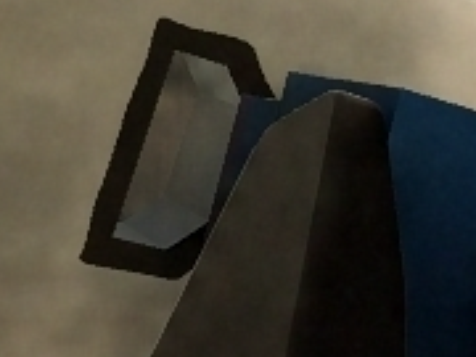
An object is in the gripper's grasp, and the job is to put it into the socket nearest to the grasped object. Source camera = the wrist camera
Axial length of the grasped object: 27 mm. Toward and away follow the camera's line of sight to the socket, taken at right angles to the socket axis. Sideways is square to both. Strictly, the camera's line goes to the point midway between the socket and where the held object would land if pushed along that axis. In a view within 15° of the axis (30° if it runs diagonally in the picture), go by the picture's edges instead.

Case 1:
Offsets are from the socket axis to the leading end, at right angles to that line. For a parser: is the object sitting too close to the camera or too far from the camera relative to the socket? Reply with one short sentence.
It is too close to the camera.

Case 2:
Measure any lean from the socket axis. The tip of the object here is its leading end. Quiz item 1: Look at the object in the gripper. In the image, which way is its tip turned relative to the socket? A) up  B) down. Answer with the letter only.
B
